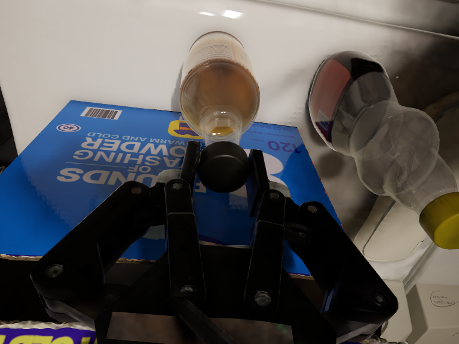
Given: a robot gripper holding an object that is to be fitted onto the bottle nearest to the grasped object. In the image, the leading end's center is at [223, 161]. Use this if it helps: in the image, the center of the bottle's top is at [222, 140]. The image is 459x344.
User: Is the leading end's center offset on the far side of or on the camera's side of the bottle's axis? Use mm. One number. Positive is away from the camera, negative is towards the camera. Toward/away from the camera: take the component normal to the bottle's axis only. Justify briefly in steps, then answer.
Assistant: Leading end at [223, 161], bottle at [222, 140]
Gap along the axis ≈ 26.4 mm
Pushed straight on, it lands at [222, 140]
Its miss has a component of 0.1 px away from the camera
Scale that way ≈ 1.3 px/mm
Offset = 0.1 / 1.3 = 0.1 mm
=> 0.1

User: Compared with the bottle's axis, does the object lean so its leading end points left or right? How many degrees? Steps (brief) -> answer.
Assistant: Leading end at [223, 161]
10 mm back along its center line: [223, 171]
If it were straight, that would be at [223, 171]
The difference has a component of 0.4 px left
At about 1.73 px/mm, that's 0.4 / 1.73 = 0.2 mm
Its rear end leans asin(0.2 / 10) = 1° that way, so its leading end points right
=> 1° right

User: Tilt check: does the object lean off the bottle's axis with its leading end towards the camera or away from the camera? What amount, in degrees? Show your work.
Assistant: If it were straight, the object would be seen about 33° from end-on
It's seen about 36° from end-on
Its rear end leans 36 - 33 = 3° away from the camera, so its leading end points towards the camera
=> 3° towards

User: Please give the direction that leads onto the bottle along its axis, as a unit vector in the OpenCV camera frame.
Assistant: [-0.05, -0.57, 0.82]

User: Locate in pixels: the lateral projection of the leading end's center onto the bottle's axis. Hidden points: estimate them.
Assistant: [223, 161]
